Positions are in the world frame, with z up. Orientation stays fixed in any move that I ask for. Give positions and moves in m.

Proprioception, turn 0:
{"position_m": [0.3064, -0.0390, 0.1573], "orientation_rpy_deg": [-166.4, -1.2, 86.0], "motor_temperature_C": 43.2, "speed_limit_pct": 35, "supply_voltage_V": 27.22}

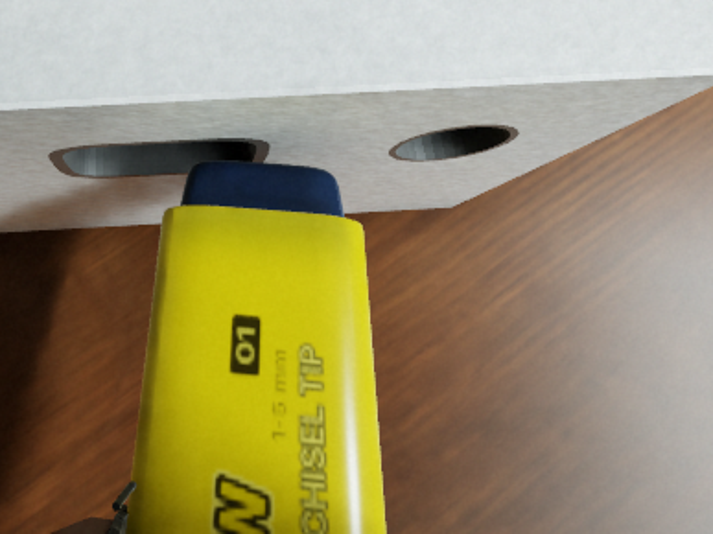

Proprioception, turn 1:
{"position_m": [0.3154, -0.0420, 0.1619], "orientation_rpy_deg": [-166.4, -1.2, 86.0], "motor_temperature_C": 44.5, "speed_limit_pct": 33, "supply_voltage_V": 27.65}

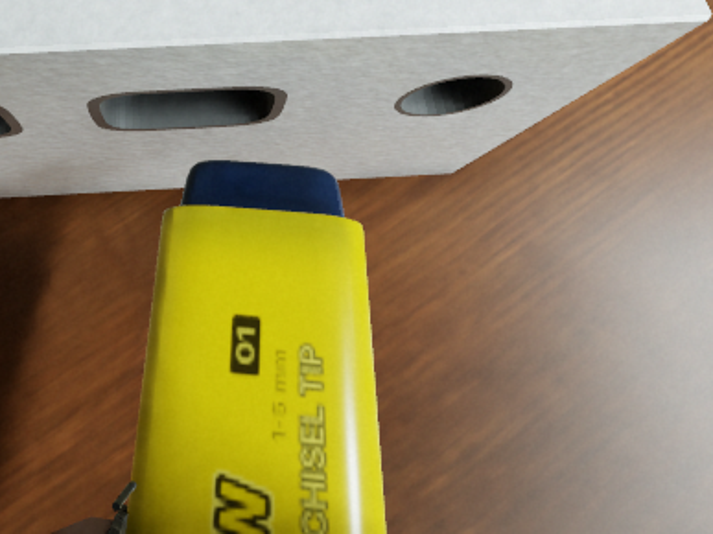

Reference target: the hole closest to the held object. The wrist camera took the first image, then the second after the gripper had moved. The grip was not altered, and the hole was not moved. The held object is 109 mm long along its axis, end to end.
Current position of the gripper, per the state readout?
[0.3154, -0.0420, 0.1619]
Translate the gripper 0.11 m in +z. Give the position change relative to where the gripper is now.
[0.0000, 0.0000, 0.1100]
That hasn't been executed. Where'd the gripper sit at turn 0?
[0.3064, -0.0390, 0.1573]
